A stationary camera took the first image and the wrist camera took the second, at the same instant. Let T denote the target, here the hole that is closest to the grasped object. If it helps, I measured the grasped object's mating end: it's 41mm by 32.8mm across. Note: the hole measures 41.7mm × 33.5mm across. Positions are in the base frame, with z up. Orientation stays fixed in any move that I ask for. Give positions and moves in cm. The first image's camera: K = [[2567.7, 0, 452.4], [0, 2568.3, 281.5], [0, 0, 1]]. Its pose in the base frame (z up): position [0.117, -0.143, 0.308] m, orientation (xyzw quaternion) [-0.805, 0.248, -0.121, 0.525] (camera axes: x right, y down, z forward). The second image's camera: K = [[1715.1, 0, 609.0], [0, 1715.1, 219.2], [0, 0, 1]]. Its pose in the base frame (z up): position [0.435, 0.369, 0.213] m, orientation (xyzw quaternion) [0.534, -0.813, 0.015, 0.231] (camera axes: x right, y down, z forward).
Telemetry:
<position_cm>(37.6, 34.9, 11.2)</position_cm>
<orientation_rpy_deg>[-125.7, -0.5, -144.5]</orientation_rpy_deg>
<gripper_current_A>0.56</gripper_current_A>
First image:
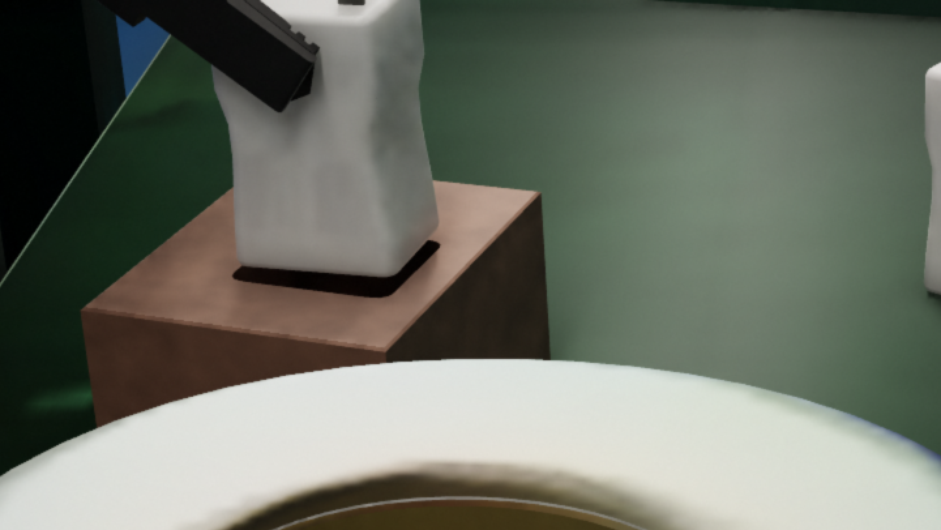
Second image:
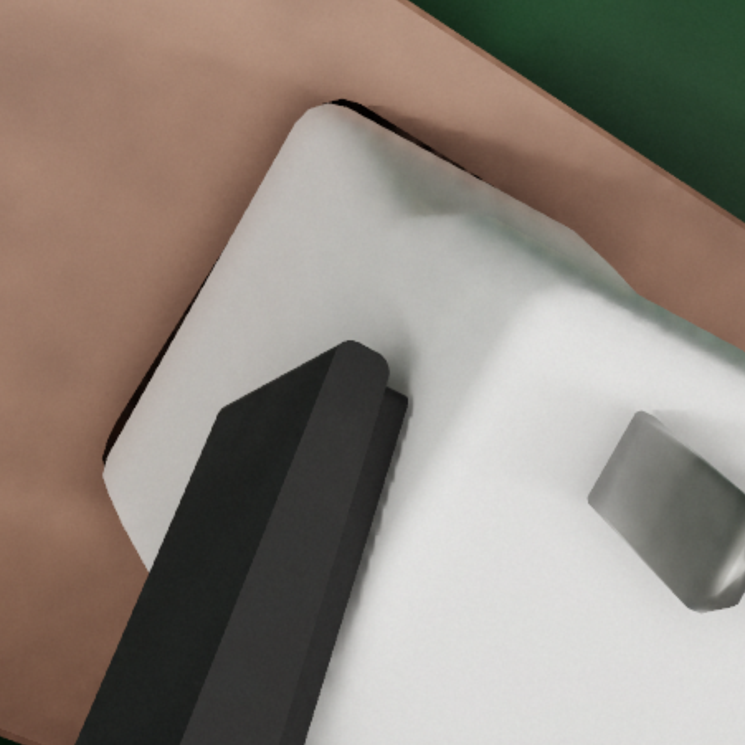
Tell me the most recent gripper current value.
0.56 A
